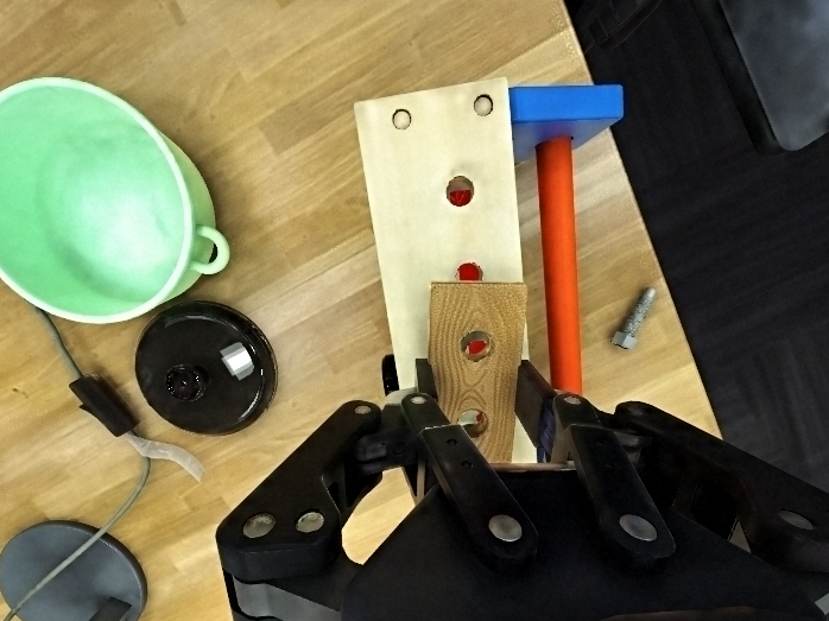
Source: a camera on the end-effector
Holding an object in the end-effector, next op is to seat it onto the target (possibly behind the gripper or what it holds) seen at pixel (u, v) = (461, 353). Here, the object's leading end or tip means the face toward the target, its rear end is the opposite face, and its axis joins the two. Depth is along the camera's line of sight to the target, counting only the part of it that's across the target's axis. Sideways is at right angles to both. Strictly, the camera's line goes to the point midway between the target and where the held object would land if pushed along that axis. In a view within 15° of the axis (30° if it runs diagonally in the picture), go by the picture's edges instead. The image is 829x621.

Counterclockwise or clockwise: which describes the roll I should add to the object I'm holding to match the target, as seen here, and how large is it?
Counterclockwise, 9°.

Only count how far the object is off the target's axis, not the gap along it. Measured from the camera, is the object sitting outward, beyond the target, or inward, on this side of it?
Outward

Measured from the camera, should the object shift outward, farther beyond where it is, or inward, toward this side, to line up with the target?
Inward

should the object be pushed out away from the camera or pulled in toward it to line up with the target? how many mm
pulled in toward the camera, 5.2 mm

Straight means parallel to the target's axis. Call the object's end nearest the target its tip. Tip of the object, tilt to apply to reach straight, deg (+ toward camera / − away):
-3°

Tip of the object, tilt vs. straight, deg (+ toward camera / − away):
3°

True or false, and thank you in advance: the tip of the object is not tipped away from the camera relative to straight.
True
